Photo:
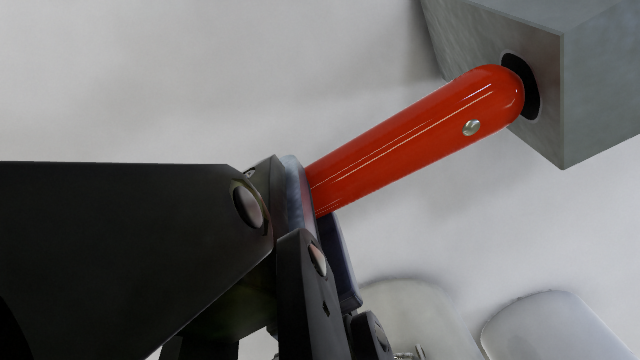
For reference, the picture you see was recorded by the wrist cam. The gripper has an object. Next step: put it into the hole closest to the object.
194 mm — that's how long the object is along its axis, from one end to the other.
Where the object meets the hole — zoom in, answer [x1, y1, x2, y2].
[300, 0, 630, 330]
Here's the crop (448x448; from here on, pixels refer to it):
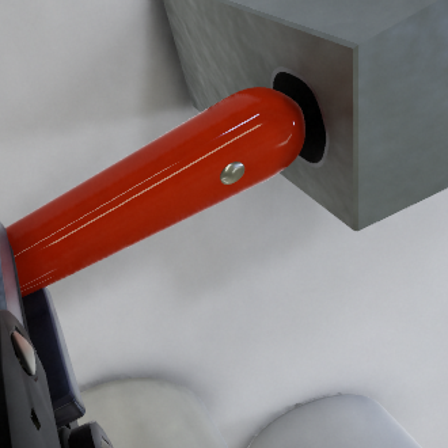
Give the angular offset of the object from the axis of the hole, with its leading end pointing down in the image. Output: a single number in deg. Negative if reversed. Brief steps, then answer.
Leading end at (296, 113)
50 mm back along its center line: (62, 235)
If it were straight, that would be at (64, 239)
The difference has a component of 4.0 px up in the image
At about 4.79 px/mm, that's 4.0 / 4.79 = 0.8 mm
Its tail end leans asin(0.8 / 50) = 1° that way, so its leading end points down in the image
Final answer: 1
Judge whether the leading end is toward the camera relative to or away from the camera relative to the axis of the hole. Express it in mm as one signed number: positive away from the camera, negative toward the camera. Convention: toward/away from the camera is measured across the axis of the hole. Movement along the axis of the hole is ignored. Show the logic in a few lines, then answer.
Leading end at (296, 113), hole at (297, 119)
Gap along the axis ≈ 1.1 mm
Pushed straight in, it lands at (302, 110)
Its miss has a component of 8.2 px toward the camera
Scale that way ≈ 2.68 px/mm
Offset = 8.2 / 2.68 = 3.1 mm
Final answer: -3.1
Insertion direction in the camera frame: [0.86, -0.47, -0.17]
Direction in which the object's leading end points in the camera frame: [0.87, -0.46, -0.18]
